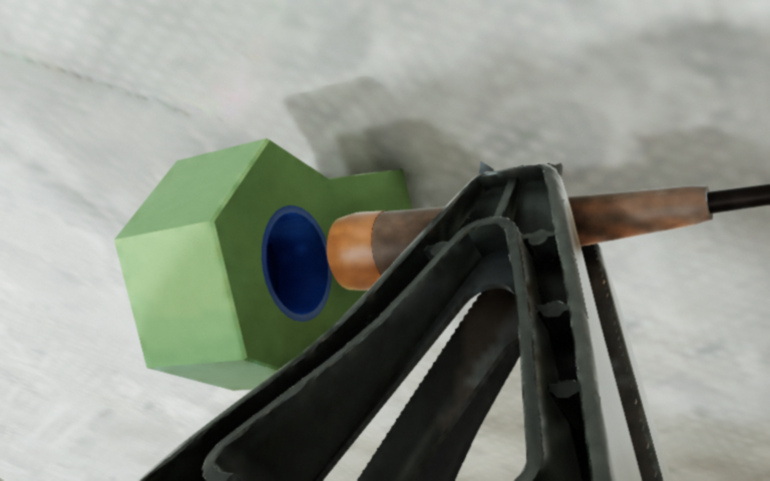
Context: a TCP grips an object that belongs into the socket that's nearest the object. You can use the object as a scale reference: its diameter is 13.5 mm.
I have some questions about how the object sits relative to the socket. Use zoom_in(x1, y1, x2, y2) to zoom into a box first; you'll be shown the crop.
zoom_in(210, 140, 430, 360)
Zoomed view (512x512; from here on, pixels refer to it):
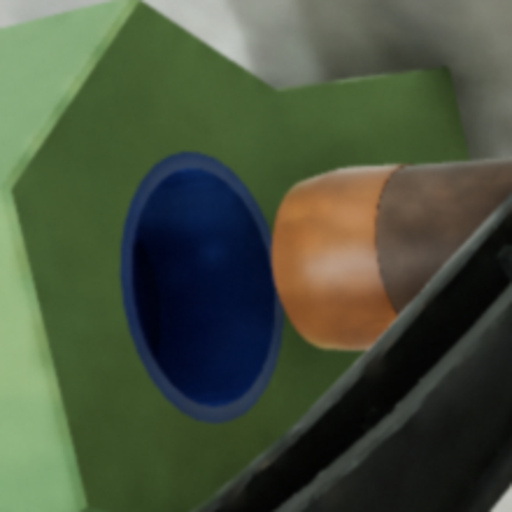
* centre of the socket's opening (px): x=207, y=286
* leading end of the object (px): x=300, y=266
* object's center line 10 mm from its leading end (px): x=414, y=250
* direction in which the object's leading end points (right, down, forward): [-0.86, 0.12, 0.50]
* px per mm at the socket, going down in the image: 13.1
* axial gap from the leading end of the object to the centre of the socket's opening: 7.6 mm
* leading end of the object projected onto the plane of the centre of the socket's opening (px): x=219, y=279
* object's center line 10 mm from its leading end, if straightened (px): x=414, y=249
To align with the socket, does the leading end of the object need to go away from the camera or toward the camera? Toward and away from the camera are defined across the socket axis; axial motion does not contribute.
toward
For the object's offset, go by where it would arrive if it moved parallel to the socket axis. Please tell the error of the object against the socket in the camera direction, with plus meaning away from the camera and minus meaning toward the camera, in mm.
+1.8 mm
